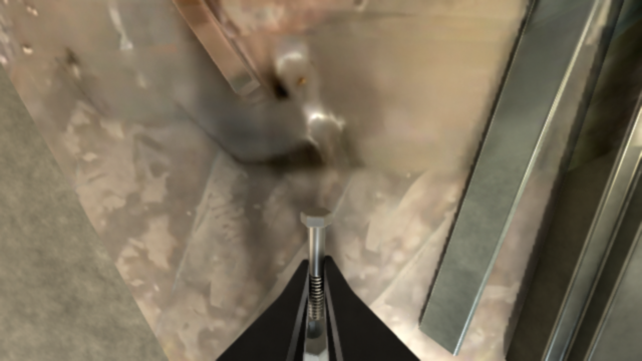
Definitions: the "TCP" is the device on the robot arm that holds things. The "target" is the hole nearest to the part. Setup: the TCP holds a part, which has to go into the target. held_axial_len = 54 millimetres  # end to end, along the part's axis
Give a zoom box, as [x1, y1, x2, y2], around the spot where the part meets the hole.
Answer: [250, 240, 360, 350]
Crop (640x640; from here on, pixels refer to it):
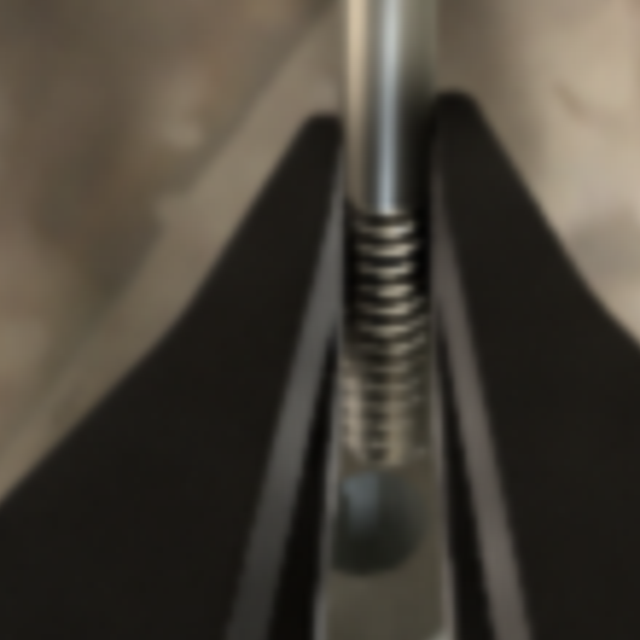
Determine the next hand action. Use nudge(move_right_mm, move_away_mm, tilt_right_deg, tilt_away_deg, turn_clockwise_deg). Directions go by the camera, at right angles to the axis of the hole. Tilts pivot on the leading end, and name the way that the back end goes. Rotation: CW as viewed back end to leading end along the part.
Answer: nudge(-2.5, 0.0, -5, 1, 0)
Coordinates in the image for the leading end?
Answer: [387, 435]
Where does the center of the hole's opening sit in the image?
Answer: [368, 521]
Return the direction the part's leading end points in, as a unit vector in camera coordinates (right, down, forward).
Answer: [0.00, 0.98, 0.19]
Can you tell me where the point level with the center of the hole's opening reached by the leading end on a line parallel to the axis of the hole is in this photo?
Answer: [396, 517]
